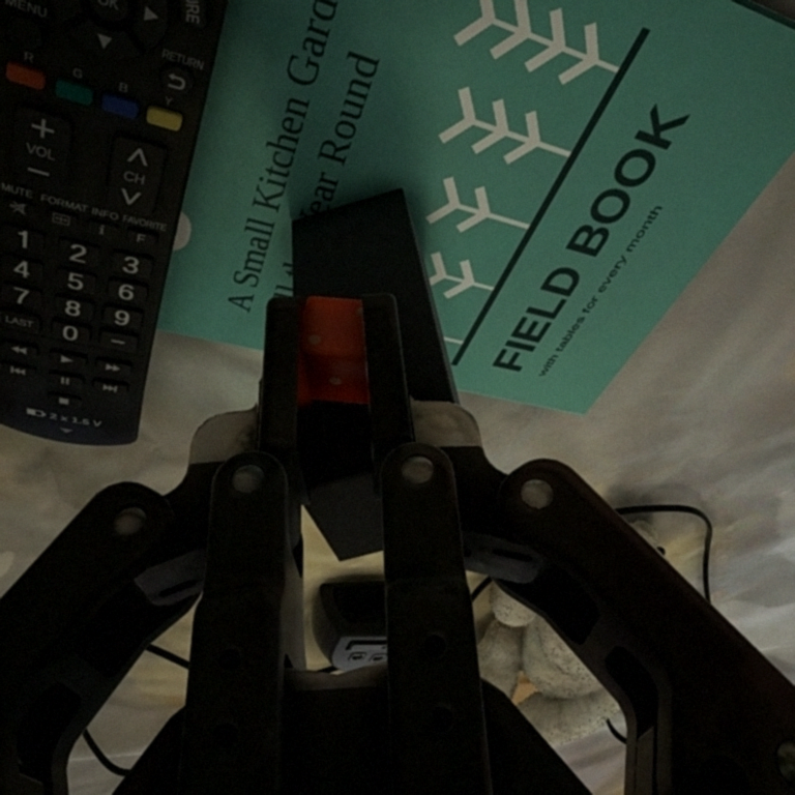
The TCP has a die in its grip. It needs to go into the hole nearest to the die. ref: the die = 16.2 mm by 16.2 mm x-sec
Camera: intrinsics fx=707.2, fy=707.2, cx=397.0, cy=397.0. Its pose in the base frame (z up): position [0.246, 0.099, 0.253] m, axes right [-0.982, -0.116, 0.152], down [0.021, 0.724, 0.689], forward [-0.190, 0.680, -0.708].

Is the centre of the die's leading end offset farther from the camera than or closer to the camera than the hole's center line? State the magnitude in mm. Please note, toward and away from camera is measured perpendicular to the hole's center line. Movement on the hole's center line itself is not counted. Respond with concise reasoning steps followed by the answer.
Leading end at [344, 374], hole at [360, 405]
Gap along the axis ≈ 10.4 mm
Pushed straight in, it lands at [359, 405]
Its miss has a component of 0.5 px farther from the camera
Scale that way ≈ 3.01 px/mm
Offset = 0.5 / 3.01 = 0.2 mm
Final answer: 0.2 mm farther
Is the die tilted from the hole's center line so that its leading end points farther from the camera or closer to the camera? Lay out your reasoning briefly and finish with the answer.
Leading end at [344, 374]
10 mm back along its center line: [341, 345]
If it were straight, that would be at [329, 341]
The difference has a component of 6.3 px closer to the camera
At about 2.99 px/mm, that's 6.3 / 2.99 = 2.1 mm
Its rear end leans asin(2.1 / 10) = 12° that way, so its leading end points farther from the camera
Final answer: farther
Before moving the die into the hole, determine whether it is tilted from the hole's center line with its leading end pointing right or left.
left
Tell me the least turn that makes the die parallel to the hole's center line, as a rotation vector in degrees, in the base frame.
[9, 4, 13]
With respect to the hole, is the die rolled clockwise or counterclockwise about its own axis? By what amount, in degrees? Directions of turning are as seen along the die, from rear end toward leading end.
15° clockwise
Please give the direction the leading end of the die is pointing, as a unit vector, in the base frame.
[-0.16, 0.97, -0.17]
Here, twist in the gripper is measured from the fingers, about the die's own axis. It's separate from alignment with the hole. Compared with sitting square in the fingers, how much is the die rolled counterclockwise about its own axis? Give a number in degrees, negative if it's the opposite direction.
-11
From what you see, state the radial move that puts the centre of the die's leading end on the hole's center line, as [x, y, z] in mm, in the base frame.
[-0.3, -0.1, 0.1]
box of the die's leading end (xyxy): [301, 343, 385, 407]
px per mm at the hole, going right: 4.3
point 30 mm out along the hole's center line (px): [315, 307]
